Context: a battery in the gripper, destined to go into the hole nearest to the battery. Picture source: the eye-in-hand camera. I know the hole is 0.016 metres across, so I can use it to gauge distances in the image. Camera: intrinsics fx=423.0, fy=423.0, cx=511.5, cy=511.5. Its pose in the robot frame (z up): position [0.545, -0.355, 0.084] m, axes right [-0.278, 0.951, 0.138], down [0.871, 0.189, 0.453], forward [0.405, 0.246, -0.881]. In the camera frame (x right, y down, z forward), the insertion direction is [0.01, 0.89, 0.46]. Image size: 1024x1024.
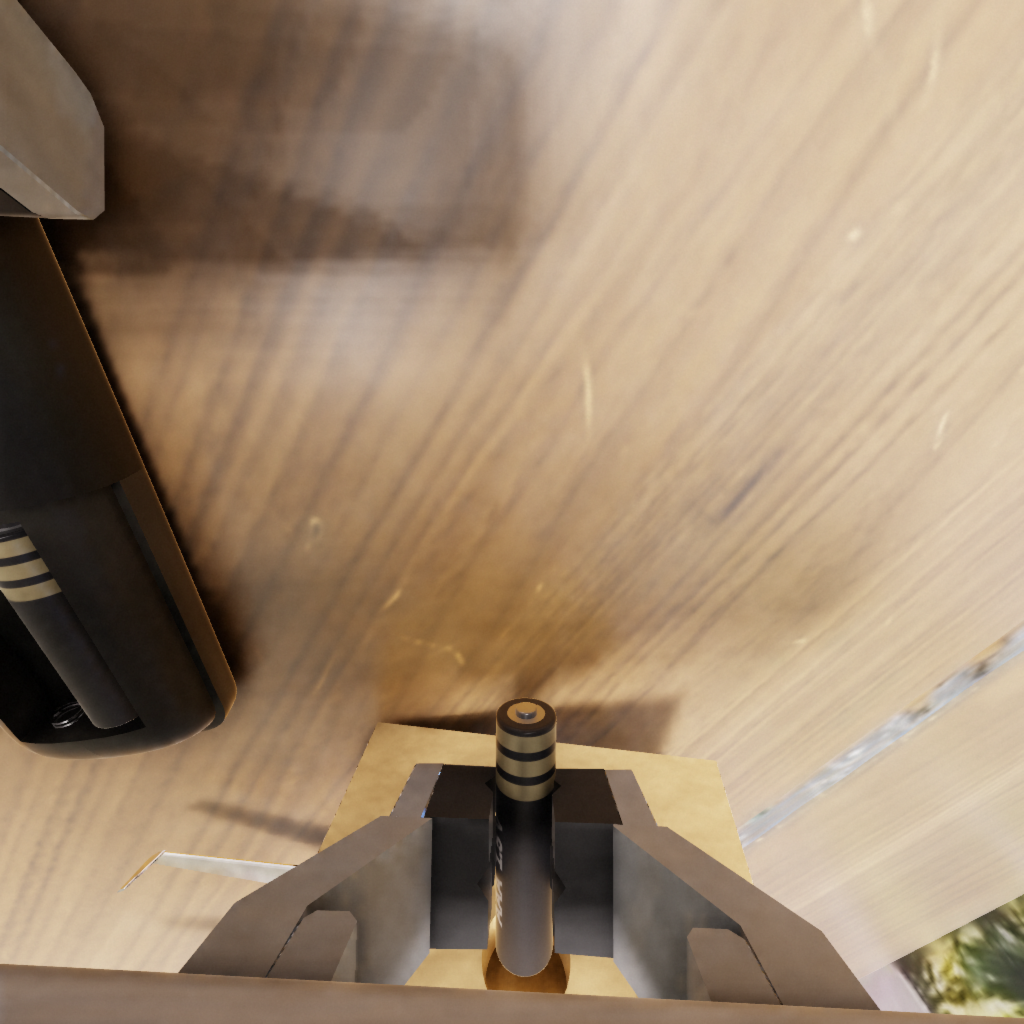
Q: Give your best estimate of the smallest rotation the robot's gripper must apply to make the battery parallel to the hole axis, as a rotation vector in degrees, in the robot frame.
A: [-6, 21, 4]
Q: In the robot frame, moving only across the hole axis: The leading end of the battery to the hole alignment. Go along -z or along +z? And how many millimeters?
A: 0.3 mm +z
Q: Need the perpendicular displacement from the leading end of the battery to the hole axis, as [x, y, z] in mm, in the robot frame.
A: [-0.1, 0.3, 0.3]
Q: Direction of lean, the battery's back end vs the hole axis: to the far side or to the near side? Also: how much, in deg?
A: 22 degrees to the far side
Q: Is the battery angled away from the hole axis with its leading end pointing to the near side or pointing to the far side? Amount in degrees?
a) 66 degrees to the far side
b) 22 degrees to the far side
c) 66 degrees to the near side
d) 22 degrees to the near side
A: d
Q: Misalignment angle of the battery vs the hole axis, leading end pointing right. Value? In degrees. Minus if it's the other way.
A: 0
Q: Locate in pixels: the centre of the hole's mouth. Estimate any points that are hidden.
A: (525, 955)
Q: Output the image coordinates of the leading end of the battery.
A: (524, 944)
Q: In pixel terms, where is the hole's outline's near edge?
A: (525, 1023)
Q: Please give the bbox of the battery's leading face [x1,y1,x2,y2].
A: [495, 914, 552, 978]
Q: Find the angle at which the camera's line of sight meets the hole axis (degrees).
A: 16
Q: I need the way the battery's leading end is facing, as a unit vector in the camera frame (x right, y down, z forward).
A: [0.00, 1.00, 0.10]
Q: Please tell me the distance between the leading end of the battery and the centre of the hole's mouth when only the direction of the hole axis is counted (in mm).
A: 3.9
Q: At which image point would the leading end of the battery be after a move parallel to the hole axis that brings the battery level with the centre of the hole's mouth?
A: (524, 953)
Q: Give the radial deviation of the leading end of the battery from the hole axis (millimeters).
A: 0.4
